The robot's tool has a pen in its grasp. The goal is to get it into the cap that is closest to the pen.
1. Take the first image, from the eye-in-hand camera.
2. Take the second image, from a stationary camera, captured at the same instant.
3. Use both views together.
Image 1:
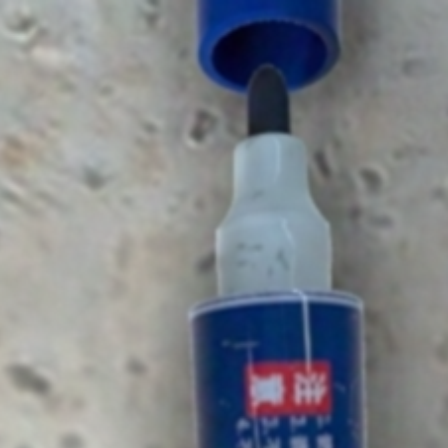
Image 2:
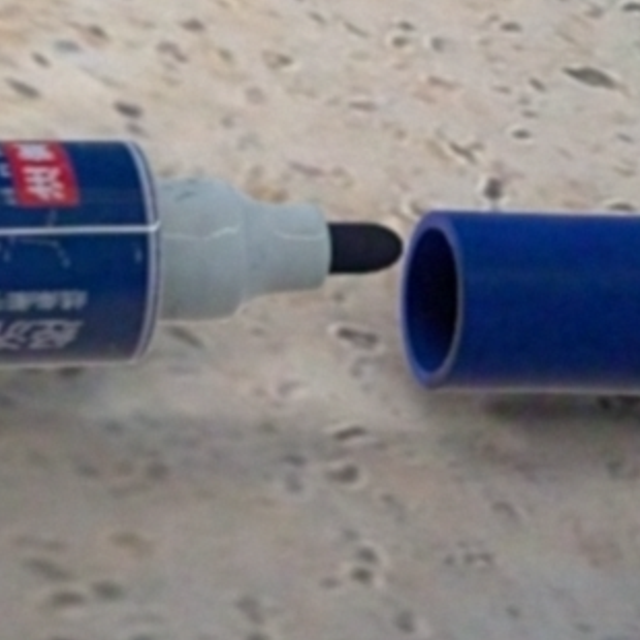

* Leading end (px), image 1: [266, 66]
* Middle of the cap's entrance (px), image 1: [269, 58]
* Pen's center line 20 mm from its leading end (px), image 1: [274, 271]
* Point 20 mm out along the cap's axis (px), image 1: [274, 249]
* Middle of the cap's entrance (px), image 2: [431, 300]
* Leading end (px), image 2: [403, 247]
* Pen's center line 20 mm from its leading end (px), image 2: [176, 251]
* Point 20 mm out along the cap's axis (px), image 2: [208, 294]
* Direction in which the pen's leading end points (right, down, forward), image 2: [0.96, -0.02, 0.29]
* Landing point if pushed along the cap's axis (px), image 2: [442, 248]
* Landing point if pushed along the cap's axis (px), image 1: [265, 29]
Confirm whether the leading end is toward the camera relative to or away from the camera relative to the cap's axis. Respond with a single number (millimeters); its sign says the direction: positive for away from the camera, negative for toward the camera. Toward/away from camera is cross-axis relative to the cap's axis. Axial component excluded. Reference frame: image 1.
-5
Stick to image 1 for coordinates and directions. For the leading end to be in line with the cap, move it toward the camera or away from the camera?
Away
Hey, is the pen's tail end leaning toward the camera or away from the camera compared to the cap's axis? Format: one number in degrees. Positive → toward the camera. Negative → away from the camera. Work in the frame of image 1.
-3
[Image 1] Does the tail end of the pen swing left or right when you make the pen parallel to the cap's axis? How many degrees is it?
1° left
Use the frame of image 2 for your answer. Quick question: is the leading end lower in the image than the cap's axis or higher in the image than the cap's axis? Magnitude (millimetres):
4 mm higher
